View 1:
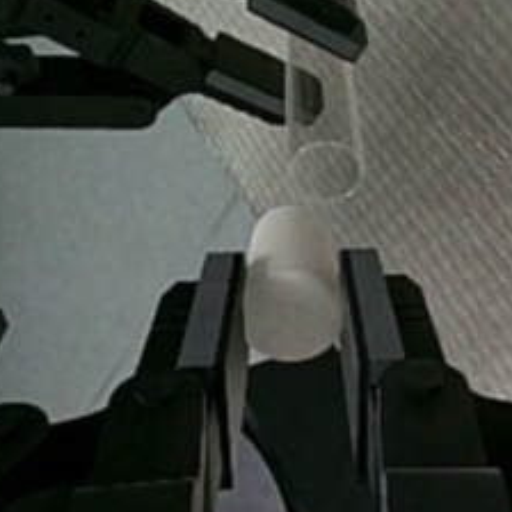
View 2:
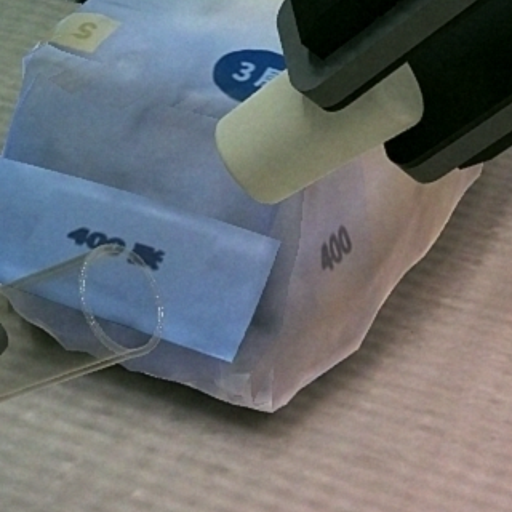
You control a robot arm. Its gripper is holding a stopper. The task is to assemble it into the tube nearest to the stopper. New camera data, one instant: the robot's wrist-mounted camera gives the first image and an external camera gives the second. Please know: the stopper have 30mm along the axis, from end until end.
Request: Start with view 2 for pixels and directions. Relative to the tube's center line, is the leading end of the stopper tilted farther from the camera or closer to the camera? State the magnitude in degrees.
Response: closer, 9.1°
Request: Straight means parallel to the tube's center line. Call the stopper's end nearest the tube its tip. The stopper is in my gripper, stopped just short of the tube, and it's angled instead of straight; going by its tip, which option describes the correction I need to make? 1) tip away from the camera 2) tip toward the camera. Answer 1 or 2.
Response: 1
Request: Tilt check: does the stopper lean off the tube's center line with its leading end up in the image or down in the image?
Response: down
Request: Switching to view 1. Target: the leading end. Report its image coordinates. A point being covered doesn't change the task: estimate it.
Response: [291, 237]
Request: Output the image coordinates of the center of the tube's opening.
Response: [326, 174]
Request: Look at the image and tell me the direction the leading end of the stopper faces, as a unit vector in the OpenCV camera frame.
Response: [-0.07, -0.41, 0.91]
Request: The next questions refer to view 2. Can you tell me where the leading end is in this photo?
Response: [245, 163]
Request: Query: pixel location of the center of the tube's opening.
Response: [125, 299]
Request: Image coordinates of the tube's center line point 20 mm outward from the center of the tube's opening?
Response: [211, 267]
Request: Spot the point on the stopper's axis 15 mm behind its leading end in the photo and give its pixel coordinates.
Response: [316, 116]
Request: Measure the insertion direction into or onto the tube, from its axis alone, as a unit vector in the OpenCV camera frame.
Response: [-0.83, 0.25, 0.50]
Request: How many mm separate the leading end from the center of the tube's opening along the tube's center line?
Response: 34 mm
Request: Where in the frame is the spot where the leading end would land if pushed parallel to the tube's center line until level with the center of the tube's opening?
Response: [95, 224]
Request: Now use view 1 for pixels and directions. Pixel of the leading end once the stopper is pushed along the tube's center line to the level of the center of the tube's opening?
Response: [290, 141]
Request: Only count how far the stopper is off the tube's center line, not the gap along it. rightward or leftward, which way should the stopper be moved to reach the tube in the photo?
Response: rightward
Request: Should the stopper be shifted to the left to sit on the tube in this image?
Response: No
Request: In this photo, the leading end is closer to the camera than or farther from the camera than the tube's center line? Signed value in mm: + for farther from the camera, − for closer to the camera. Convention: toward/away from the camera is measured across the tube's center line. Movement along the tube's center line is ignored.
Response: -11
